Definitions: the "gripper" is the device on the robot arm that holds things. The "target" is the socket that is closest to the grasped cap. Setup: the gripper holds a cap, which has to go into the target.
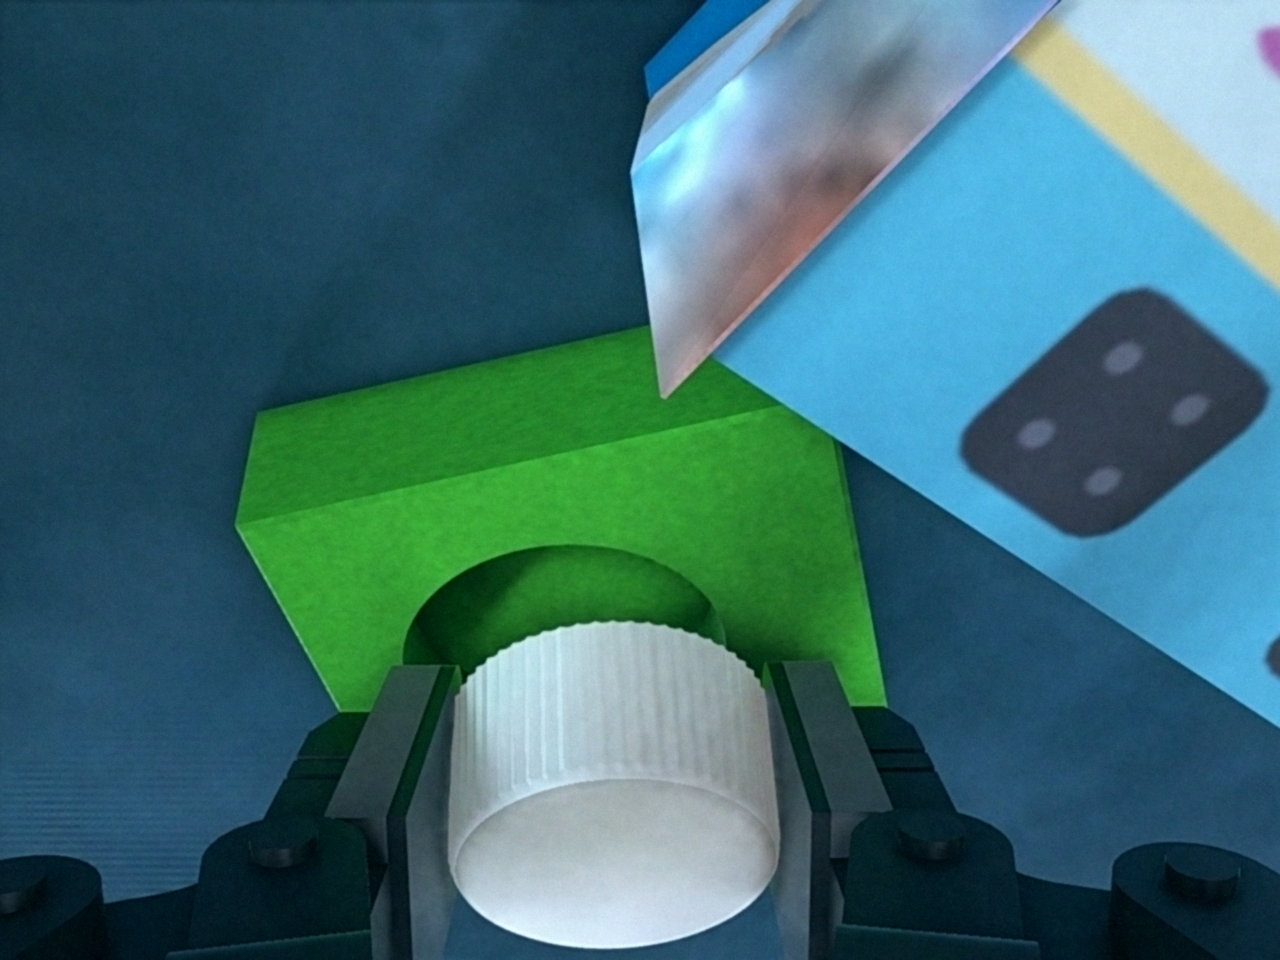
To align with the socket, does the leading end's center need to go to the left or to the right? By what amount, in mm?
Left, 4 mm
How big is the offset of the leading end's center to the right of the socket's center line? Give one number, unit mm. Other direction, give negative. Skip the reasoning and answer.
4
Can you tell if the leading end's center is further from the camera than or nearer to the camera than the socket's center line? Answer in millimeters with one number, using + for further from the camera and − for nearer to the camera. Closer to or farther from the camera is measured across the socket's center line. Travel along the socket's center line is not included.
2
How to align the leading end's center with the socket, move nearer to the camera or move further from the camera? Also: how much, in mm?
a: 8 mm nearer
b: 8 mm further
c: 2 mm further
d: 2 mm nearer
d
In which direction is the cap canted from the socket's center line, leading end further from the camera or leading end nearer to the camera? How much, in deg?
Nearer, 4°
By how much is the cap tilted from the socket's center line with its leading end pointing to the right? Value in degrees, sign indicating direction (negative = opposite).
1
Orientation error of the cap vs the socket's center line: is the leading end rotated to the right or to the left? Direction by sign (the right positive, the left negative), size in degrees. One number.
1
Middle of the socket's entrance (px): [565, 661]
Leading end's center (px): [609, 720]
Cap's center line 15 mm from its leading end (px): [615, 848]
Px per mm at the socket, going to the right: 9.5
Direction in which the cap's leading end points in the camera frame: [-0.05, -0.71, 0.71]
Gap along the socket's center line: 6 mm
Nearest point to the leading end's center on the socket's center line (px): [567, 709]
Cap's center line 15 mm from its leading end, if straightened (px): [618, 842]
